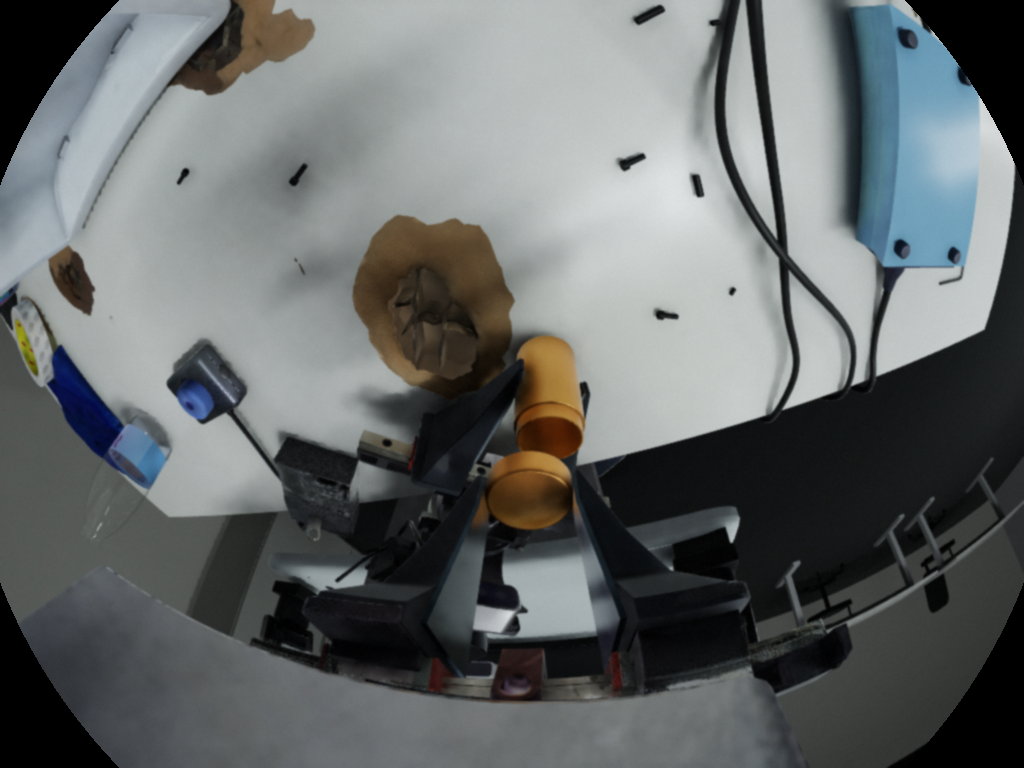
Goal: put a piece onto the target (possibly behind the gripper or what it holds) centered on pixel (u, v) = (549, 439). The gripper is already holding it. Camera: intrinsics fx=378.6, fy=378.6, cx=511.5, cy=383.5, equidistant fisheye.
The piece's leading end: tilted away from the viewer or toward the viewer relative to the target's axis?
away

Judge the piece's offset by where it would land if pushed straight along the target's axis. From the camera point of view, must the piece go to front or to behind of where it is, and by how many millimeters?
To behind, 5.4 mm

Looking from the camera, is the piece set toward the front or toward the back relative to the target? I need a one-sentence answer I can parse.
It is set toward the front.
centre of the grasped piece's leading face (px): (529, 484)
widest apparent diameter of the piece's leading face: 85 px
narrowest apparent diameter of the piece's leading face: 62 px
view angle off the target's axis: 49°
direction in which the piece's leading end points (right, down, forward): [0.04, -0.47, 0.88]
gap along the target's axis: 27.7 mm
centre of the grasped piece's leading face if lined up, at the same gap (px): (551, 491)
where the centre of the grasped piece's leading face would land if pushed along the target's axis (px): (530, 432)
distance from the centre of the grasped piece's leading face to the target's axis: 10.3 mm
